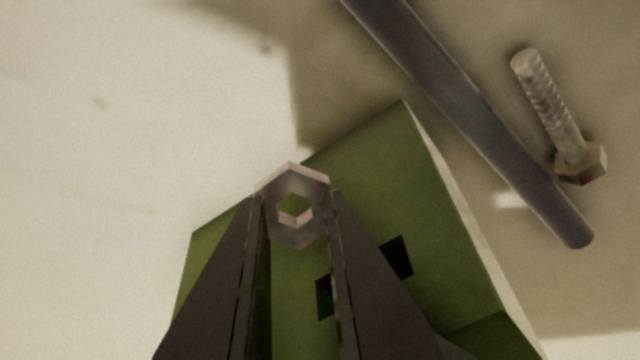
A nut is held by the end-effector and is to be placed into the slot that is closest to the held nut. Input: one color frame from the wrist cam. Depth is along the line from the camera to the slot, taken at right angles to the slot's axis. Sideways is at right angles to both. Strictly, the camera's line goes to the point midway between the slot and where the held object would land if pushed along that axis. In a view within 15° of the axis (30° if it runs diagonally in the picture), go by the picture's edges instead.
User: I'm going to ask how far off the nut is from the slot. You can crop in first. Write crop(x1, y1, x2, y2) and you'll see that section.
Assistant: crop(250, 90, 520, 360)
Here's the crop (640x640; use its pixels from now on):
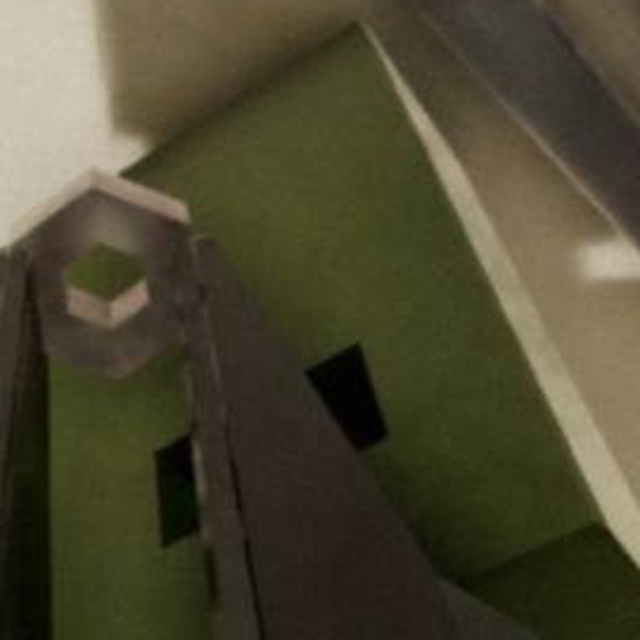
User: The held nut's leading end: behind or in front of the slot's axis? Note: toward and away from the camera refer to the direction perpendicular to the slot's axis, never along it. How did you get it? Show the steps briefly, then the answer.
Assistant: Leading end at (158, 337), slot at (261, 444)
Gap along the axis ≈ 9.7 mm
Pushed straight in, it lands at (243, 420)
Its miss has a component of 29.7 px away from the viewer
Scale that way ≈ 10.51 px/mm
Offset = 29.7 / 10.51 = 2.8 mm
Final answer: Behind
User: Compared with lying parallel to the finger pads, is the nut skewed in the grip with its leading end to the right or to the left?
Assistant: Right
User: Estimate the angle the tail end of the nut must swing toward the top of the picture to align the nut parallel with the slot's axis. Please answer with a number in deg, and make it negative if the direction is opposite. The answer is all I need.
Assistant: -6
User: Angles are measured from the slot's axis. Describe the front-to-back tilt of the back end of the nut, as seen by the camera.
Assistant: Leaning away from the camera
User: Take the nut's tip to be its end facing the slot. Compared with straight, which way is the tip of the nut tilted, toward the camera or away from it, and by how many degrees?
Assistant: Toward the camera, 13°
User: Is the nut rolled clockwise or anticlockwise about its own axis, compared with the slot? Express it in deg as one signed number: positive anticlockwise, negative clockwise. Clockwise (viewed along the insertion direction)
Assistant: 10
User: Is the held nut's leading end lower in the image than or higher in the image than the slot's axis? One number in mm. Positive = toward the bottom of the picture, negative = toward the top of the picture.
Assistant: -0.3
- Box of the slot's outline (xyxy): [154, 342, 388, 549]
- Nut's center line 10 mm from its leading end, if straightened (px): (55, 236)
